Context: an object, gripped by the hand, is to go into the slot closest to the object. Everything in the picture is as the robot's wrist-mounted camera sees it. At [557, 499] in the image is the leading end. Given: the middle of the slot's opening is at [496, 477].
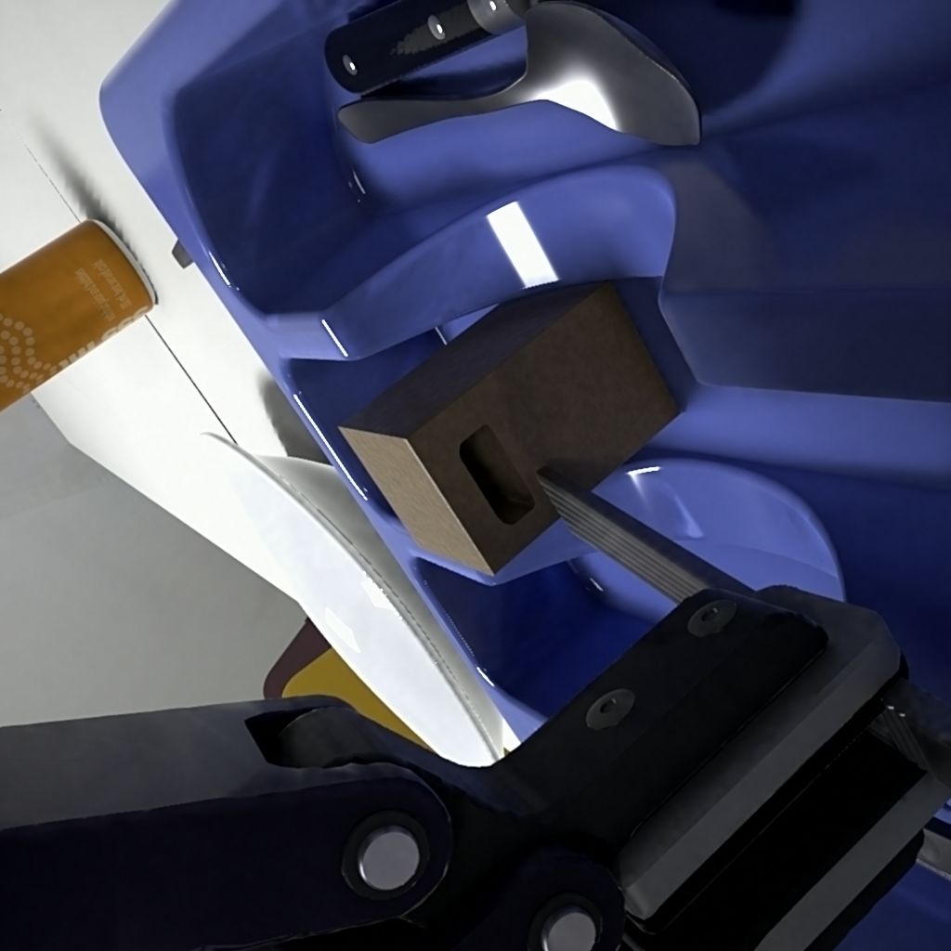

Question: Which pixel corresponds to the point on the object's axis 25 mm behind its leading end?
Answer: [602, 528]
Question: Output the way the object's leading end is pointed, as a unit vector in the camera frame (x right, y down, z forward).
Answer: [-0.24, -0.18, 0.96]
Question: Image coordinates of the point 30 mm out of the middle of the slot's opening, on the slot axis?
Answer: [579, 495]
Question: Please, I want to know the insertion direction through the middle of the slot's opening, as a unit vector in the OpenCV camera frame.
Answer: [-0.46, -0.10, 0.88]
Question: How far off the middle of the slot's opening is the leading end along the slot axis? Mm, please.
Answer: 9.9 mm
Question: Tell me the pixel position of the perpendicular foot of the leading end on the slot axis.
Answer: [521, 482]
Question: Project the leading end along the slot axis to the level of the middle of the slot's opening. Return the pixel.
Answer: [531, 493]
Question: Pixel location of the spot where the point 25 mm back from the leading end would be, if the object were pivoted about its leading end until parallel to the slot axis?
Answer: [633, 517]
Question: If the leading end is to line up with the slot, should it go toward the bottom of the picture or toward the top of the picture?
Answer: Up
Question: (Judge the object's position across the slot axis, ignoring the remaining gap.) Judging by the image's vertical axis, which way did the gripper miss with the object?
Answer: Down
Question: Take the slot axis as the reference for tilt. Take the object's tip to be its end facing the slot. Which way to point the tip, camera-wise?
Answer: Toward the camera.
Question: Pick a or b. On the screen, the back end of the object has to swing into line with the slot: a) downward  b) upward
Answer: b
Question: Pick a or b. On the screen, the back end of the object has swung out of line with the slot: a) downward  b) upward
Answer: a
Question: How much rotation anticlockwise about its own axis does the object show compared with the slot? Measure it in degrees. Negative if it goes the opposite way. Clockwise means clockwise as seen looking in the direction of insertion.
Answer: 0
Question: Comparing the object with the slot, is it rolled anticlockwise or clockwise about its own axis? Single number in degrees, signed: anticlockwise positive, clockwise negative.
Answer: 0
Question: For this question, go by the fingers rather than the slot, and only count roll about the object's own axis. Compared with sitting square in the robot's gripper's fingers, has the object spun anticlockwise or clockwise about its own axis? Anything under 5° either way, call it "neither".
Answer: neither
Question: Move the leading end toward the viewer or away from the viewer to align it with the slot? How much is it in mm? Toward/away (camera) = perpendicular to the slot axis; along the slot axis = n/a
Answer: 8.6 mm toward
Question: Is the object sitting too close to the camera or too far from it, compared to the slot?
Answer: Too far
